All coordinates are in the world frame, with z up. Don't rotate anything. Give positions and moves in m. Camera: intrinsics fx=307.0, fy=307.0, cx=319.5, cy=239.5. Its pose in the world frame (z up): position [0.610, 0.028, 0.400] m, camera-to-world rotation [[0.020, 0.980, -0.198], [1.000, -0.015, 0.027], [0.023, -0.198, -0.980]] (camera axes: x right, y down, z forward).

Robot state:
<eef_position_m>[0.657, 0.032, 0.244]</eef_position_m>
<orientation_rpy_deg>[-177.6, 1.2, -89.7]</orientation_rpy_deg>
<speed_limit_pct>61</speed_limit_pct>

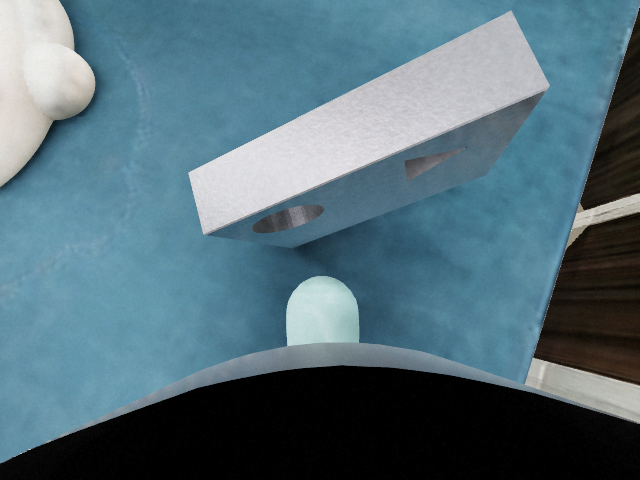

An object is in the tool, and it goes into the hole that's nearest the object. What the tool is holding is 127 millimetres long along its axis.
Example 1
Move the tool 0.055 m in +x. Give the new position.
[0.712, 0.032, 0.244]
